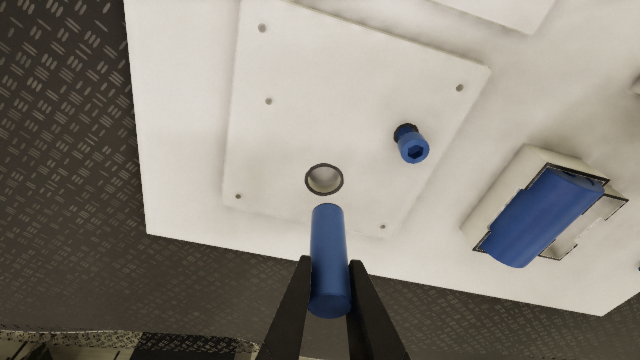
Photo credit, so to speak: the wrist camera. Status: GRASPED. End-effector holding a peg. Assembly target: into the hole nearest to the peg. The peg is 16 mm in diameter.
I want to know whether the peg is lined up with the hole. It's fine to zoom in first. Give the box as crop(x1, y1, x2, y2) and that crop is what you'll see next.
crop(260, 100, 460, 300)
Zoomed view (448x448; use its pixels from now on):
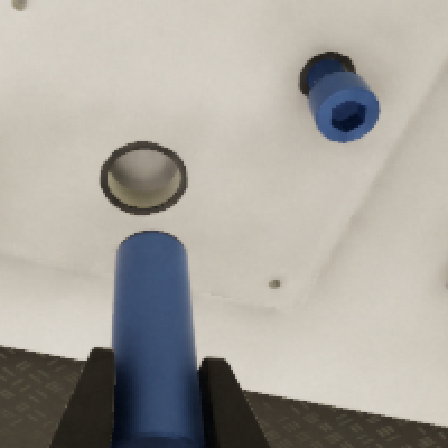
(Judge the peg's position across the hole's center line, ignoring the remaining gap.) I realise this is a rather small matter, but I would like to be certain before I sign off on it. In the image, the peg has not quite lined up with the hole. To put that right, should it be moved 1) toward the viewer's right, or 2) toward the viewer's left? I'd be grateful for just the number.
2
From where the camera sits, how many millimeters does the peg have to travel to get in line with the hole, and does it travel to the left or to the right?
1.3 mm, to the left
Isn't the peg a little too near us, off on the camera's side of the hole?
No
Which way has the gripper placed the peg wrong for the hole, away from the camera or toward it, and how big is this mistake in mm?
Away from the camera, 3.7 mm.
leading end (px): (151, 256)
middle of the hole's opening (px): (143, 180)
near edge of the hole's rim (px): (143, 149)
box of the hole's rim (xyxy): [107, 149, 180, 209]
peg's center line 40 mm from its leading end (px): (154, 416)
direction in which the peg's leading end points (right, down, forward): [0.01, -0.57, 0.82]
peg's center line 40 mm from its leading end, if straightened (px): (156, 415)
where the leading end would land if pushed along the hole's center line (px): (149, 192)
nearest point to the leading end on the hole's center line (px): (145, 244)
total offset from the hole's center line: 4.0 mm
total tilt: 0.4 degrees
